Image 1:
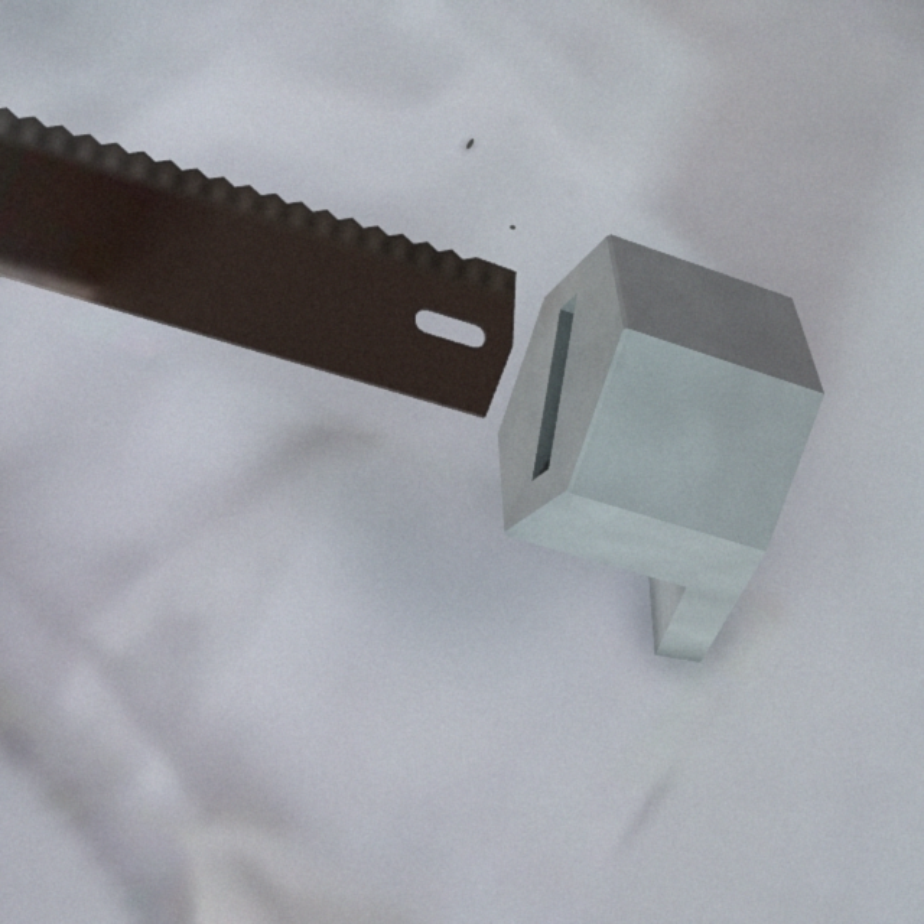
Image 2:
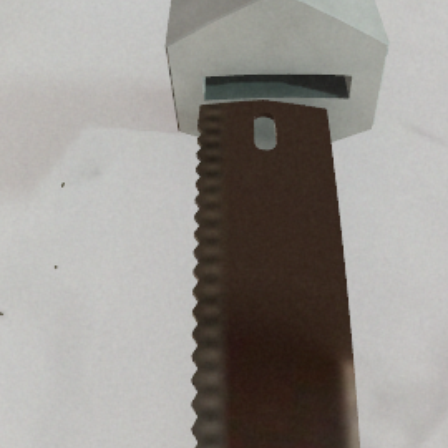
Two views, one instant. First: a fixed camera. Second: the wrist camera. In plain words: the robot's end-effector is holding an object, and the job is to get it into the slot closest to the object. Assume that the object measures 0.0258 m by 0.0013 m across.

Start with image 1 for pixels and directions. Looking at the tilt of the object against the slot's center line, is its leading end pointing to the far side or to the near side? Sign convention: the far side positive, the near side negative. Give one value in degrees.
-3
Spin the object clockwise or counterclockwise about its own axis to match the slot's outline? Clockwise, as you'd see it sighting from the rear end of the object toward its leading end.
Counterclockwise
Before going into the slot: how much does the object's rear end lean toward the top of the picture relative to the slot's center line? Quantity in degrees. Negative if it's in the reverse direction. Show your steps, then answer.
Leading end at (511, 347)
50 mm back along its center line: (208, 254)
If it were straight, that would be at (210, 250)
The difference has a component of 4.5 px toward the bottom of the picture
At about 6.57 px/mm, that's 4.5 / 6.57 = 0.7 mm
Its rear end leans asin(0.7 / 50) = 1° that way, so its leading end points toward the top of the picture
Final answer: -1
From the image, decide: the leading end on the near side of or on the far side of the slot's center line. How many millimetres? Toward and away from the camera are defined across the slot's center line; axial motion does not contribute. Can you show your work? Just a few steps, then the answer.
Image 1: leading end at (511, 347), slot at (554, 386)
Image 2: leading end at (263, 101), slot at (277, 86)
Let g be the gap along the axis, d the offset away from image 1's camera, and s the offset downward in image 1
s ≈ -3.8 mm
In image 1 it looks 8.5 mm out along the axis: 0.95 g + 0.31 d = 8.5
In image 2 it looks -3.1 mm across the axis (right is positive): -0.51 d + 0.86 s = -3.1
Solving: g = 9.1 mm, d = -0.3 mm
Final answer: 0.3 mm to the near side
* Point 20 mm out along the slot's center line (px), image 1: (440, 349)
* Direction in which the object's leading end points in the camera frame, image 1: [0.94, 0.27, 0.22]
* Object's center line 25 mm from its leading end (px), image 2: (266, 182)
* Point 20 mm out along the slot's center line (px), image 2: (282, 139)
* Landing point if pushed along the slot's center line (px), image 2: (261, 79)
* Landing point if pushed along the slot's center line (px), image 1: (562, 363)
